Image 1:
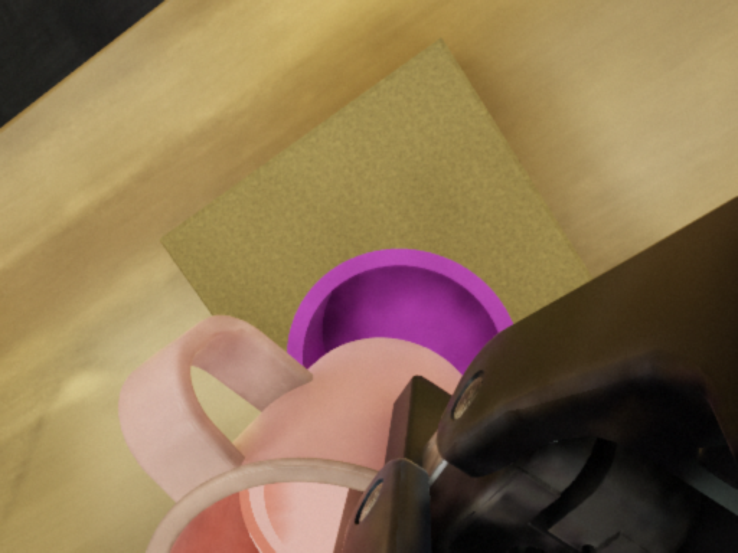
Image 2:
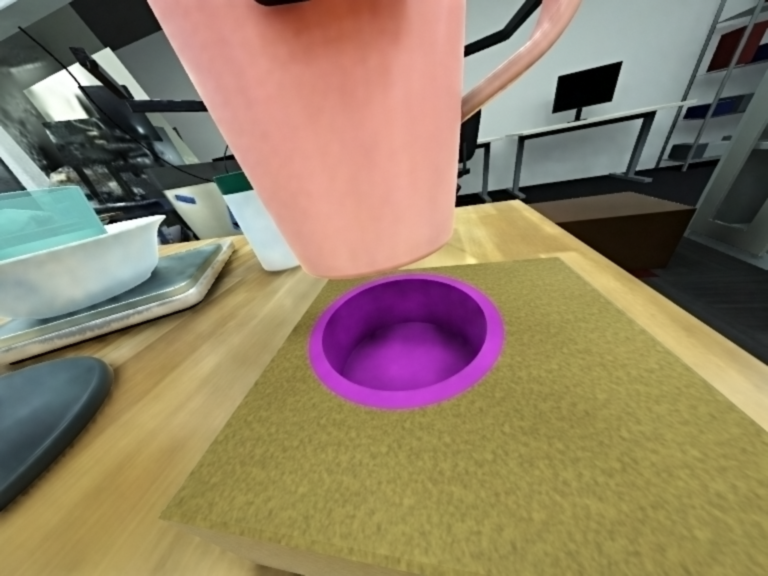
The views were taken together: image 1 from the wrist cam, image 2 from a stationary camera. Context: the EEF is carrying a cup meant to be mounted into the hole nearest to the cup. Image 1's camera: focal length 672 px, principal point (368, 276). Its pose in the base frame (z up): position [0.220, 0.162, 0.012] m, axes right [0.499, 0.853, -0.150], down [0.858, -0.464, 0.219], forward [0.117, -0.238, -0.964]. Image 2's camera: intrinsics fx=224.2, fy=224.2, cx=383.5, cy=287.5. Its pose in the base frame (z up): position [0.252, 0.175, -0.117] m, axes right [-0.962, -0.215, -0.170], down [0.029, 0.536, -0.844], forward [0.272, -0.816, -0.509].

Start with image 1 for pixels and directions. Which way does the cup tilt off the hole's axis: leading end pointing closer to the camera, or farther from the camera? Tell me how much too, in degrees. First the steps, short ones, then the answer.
Leading end at (387, 421)
20 mm back along its center line: (374, 468)
If it were straight, that would be at (376, 460)
The difference has a component of 8.1 px farther from the camera
At about 4.05 px/mm, that's 8.1 / 4.05 = 2.0 mm
Its rear end leans asin(2.0 / 20) = 6° that way, so its leading end points closer to the camera
Final answer: closer, 6°
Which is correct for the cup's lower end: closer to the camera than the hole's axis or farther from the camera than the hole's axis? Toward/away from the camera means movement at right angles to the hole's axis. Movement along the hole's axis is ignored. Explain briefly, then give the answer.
Image 1: leading end at (387, 421), hole at (401, 364)
Image 2: leading end at (377, 248), hole at (400, 318)
Let g be the gap along the axis, d the offset away from image 1's camera, and s the offset to the right in image 1
s ≈ 0.9 mm
In image 1 it looks 14.7 mm out along the axis: 0.36 g + 0.93 d - 0.01 s = 14.7
In image 2 it looks 23.3 mm out along the axis: 0.78 g + 0.55 d - 0.31 s = 23.3
Solving: g = 26.2 mm, d = 5.7 mm
Final answer: farther
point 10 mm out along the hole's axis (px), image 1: (397, 377)
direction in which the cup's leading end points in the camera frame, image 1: [0.18, -0.31, 0.93]
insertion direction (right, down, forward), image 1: [0.15, -0.22, 0.96]
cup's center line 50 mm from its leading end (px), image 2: (326, 40)
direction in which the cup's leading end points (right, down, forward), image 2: [0.22, 0.88, 0.43]
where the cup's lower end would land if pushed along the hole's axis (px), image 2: (389, 312)
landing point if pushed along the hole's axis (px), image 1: (399, 382)
